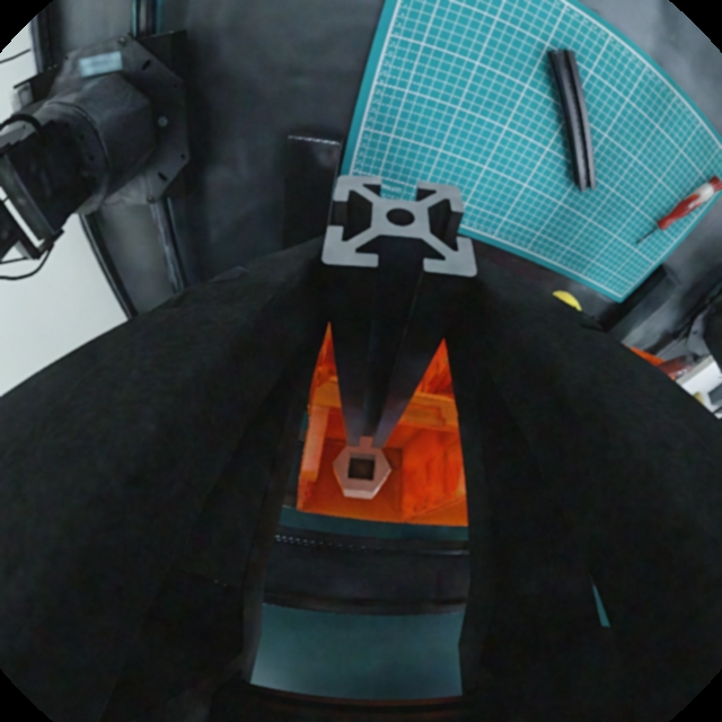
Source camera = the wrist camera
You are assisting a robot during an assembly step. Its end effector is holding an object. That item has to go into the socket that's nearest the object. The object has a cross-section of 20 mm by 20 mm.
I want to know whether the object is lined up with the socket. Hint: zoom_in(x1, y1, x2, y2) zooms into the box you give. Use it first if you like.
zoom_in(270, 270, 490, 490)
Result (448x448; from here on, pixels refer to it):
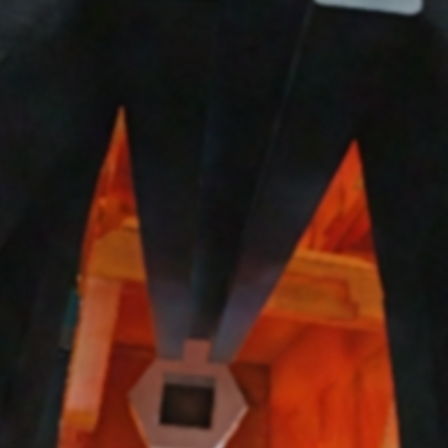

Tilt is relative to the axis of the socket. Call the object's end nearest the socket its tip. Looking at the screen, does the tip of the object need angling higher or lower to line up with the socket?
Lower

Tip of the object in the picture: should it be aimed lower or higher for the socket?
lower

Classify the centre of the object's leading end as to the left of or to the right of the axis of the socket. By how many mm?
Right, 0.2 mm

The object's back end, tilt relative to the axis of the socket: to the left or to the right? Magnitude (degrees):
0 deg

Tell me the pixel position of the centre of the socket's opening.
(187, 400)

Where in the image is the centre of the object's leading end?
(196, 325)

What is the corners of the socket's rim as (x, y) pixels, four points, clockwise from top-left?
(162, 370), (217, 376), (212, 429), (156, 423)

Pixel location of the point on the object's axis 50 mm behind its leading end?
(206, 270)

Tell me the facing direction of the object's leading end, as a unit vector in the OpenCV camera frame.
[-0.02, 0.41, 0.91]

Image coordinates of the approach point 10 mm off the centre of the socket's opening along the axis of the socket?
(188, 393)

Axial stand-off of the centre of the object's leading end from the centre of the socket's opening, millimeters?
Can't tell exactly when looking along the axis: roughly 78 to 105 mm. A look from the side would settle it.

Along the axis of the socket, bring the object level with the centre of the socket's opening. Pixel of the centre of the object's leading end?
(188, 400)
